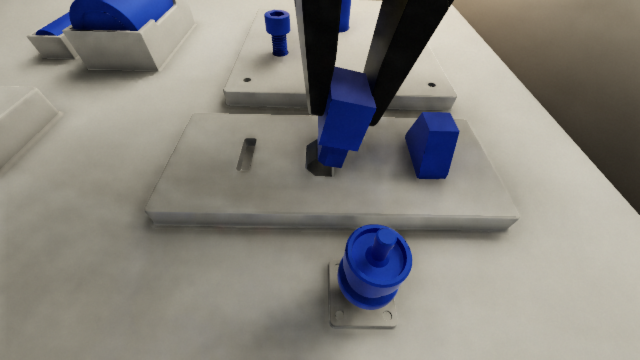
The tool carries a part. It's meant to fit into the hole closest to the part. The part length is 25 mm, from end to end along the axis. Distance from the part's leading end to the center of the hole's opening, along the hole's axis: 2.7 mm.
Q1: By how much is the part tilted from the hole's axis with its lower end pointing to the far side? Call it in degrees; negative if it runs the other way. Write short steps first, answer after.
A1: If it were straight, the part would be seen about 46° from end-on
It's seen about 52° from end-on
Its top leans 52 - 46 = 6° to the far side, so its lower end points to the near side
Final answer: -6

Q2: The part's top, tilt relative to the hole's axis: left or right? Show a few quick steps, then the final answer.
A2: Lower end at [328, 150]
20 mm back along its center line: [345, 101]
If it were straight, that would be at [332, 102]
The difference has a component of 13.3 px right
At about 3.32 px/mm, that's 13.3 / 3.32 = 4.0 mm
Its top leans asin(4.0 / 20) = 12° that way, so its lower end points left
Final answer: right

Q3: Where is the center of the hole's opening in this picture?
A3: [320, 156]

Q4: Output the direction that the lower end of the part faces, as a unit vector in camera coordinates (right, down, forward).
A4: [-0.23, 0.68, 0.70]

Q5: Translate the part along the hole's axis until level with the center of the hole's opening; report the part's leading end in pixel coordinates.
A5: [328, 155]

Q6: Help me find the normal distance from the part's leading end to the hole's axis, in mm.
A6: 3.0 mm
